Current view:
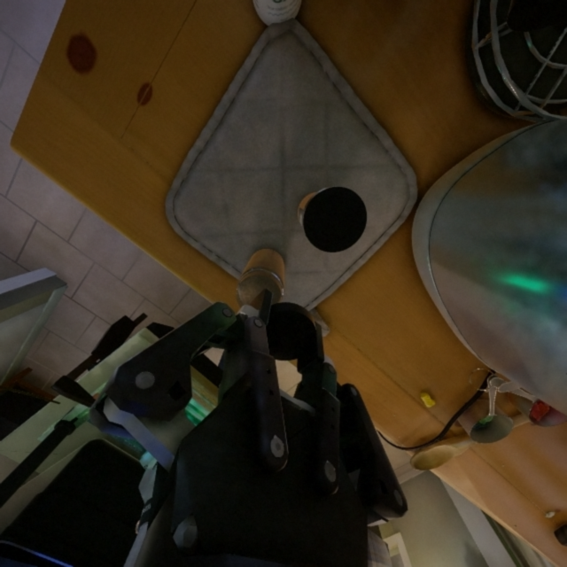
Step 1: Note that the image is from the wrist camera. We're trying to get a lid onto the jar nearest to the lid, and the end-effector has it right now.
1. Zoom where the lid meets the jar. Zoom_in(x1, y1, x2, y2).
zoom_in(200, 230, 340, 370)
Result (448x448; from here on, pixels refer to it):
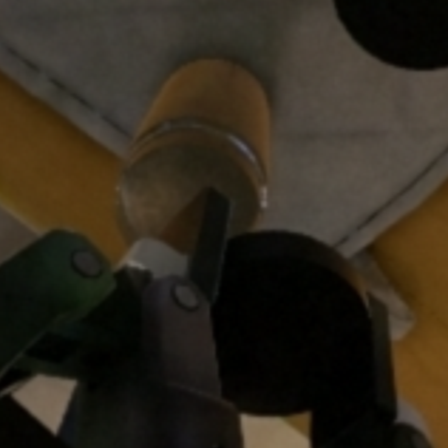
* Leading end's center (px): (271,312)
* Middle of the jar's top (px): (187,212)
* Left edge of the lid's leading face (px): (176,304)
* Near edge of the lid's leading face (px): (284,229)
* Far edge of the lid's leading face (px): (260,385)
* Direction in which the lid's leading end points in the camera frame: [-0.02, -0.42, 0.91]
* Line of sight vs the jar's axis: 25.4°
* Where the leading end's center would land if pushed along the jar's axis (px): (271,273)
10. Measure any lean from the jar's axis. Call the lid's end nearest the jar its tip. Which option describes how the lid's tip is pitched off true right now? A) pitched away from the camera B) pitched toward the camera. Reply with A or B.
B
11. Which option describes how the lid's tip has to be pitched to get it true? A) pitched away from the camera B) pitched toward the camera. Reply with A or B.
A
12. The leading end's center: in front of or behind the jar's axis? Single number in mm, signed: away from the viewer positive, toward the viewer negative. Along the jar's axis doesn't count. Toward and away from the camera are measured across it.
14.1
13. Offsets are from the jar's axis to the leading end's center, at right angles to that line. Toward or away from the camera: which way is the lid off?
Away from the camera
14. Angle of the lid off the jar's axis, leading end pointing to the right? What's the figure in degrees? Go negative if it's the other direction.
-1.7
